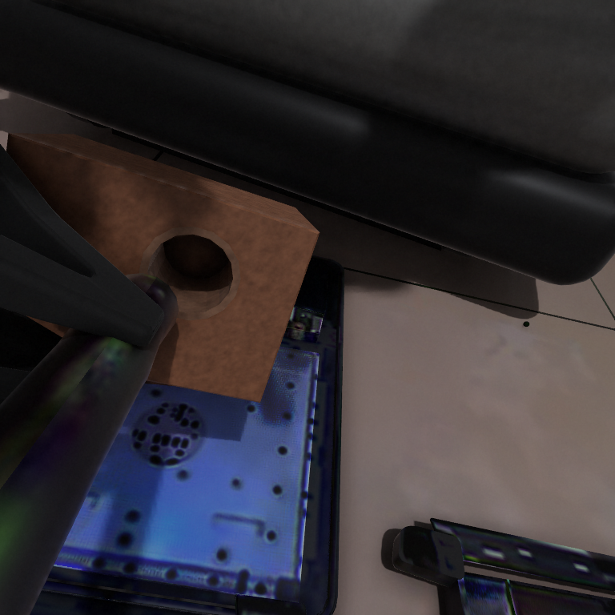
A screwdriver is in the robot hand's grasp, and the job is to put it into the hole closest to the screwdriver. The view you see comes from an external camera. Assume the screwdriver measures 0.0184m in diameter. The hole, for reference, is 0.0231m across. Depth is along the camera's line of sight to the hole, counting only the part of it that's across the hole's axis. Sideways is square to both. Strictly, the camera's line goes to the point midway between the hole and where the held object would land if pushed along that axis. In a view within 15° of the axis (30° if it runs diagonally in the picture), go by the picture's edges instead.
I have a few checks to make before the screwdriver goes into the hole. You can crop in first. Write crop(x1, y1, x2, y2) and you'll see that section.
crop(0, 220, 350, 570)
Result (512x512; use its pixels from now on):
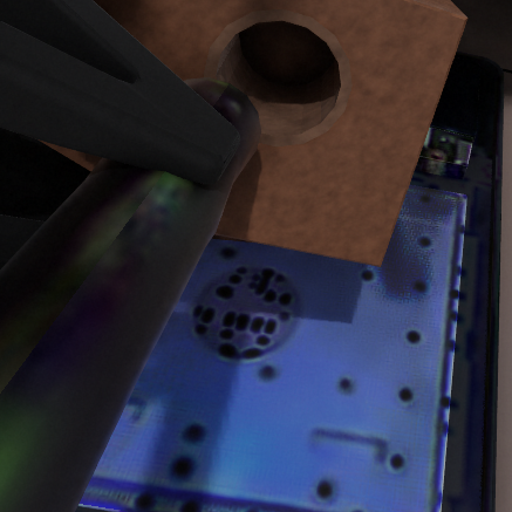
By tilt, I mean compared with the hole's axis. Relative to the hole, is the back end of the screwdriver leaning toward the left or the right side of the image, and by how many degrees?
Toward the left side, 3 degrees
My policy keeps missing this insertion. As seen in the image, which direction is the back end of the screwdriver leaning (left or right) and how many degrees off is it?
Left, 3 degrees
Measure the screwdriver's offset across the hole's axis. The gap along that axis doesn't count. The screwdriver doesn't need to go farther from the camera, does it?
No, it doesn't.
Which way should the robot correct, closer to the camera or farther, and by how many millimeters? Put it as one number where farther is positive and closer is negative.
-10.1 mm
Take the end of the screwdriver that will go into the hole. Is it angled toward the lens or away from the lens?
Away from the lens
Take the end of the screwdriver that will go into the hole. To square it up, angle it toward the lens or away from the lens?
Toward the lens
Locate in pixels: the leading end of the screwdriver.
(209,125)
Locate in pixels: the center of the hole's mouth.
(279,80)
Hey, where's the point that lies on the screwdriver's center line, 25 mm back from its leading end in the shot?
(171,178)
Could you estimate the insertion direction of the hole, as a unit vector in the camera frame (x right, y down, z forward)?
[-0.17, -0.36, 0.92]
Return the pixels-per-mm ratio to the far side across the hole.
4.9
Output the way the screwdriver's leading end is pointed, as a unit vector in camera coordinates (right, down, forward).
[-0.14, -0.31, 0.94]
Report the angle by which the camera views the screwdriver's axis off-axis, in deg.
22
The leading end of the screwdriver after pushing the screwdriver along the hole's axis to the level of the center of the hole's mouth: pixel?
(216,110)
